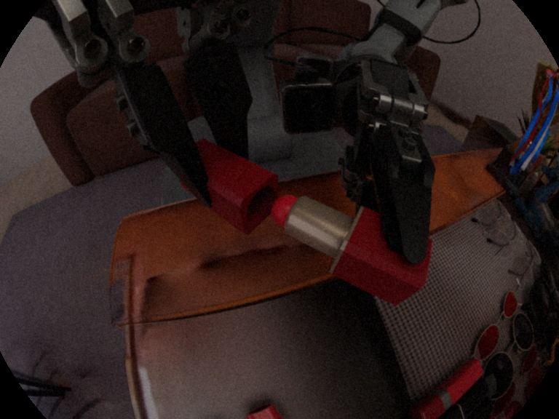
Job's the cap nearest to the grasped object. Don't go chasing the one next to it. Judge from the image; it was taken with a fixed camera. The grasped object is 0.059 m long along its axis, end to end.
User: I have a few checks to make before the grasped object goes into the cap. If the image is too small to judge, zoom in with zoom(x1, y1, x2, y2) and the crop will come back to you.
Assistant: zoom(220, 140, 390, 310)
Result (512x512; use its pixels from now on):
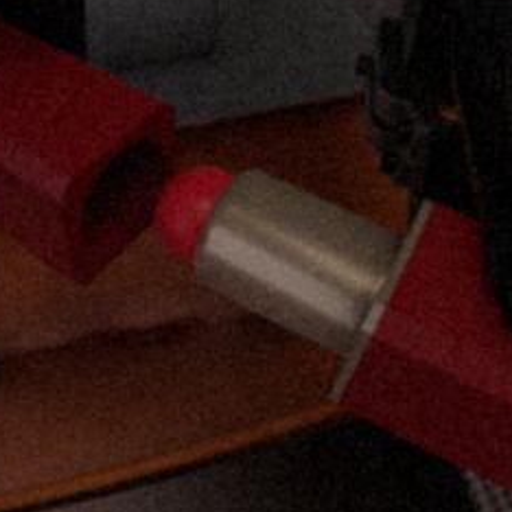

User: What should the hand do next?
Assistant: Swing the grasped object's back end 5° toward the bottom of the picture and 2° to the near side, pivoting on its leading end. Shift the grasped object 2.8 mm toward the bottom of the picture and 2.2 mm to the near side. Then guide it straight in.
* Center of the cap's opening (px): (124, 197)
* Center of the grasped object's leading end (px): (165, 195)
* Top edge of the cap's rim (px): (159, 140)
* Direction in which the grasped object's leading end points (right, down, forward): [-0.84, -0.41, 0.35]
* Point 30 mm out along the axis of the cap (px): (329, 323)
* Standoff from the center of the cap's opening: 3.7 mm
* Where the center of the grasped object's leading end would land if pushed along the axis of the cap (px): (142, 182)
